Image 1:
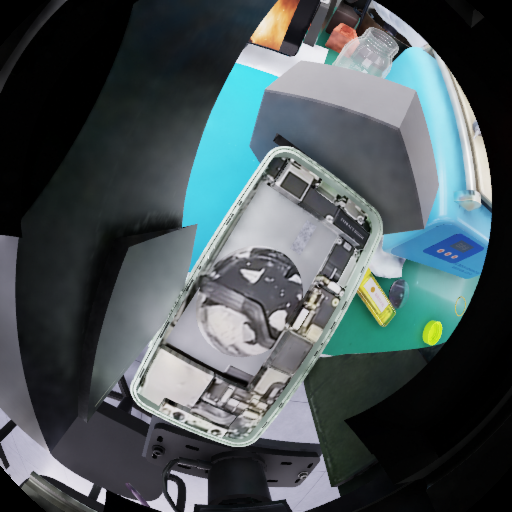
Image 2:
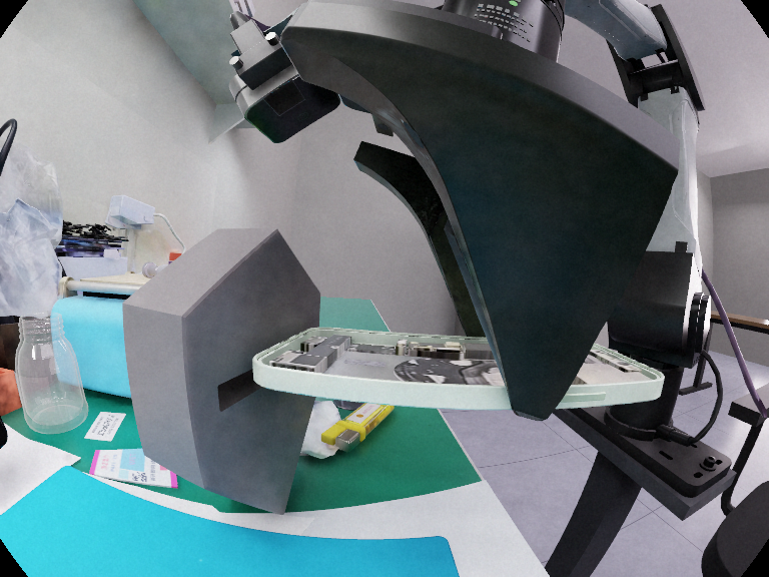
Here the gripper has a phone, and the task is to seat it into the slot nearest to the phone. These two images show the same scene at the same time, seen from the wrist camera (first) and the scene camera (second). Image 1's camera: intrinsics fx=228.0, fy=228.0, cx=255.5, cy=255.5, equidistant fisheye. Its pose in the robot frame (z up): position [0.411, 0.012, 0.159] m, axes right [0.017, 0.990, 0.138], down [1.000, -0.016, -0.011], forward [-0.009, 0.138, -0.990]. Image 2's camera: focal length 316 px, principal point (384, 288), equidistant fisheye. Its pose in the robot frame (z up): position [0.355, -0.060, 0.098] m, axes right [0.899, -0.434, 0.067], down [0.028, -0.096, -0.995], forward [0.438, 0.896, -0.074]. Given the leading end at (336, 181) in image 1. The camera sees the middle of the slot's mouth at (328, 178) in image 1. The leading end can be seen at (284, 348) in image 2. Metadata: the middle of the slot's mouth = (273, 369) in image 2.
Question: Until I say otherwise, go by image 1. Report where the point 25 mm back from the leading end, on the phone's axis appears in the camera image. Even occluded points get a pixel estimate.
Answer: (315, 221)

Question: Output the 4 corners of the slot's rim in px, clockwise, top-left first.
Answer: (276, 132), (379, 219), (369, 221), (272, 141)

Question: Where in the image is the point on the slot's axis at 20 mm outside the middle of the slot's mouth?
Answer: (310, 205)

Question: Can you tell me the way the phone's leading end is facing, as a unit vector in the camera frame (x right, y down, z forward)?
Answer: [0.52, -0.85, 0.10]

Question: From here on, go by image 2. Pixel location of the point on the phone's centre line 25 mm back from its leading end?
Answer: (342, 354)

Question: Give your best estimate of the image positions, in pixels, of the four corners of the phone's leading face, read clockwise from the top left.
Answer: (248, 357), (309, 327), (309, 341), (249, 378)

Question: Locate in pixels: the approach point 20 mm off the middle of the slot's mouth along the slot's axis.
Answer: (317, 377)

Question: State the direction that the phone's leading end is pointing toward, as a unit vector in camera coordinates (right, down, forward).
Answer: [-0.99, -0.06, 0.12]

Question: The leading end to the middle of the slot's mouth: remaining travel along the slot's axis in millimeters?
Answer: 3.9 mm

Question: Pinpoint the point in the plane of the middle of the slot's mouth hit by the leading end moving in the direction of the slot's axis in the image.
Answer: (276, 346)

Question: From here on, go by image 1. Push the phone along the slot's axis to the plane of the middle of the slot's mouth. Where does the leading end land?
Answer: (340, 176)

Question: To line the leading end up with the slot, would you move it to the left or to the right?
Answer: Left

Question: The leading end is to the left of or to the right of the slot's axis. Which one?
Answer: Right

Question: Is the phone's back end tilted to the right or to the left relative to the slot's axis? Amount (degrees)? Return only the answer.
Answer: Right, 4°

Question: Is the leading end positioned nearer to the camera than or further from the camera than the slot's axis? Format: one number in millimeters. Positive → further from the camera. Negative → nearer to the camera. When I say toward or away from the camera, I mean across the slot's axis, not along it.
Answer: -8.5

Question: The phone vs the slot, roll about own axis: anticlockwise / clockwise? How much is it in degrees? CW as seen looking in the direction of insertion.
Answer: 0°

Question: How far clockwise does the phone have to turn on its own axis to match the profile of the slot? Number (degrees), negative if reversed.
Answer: 0

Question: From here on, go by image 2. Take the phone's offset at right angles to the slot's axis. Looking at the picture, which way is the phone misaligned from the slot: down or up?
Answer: Up

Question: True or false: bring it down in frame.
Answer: True
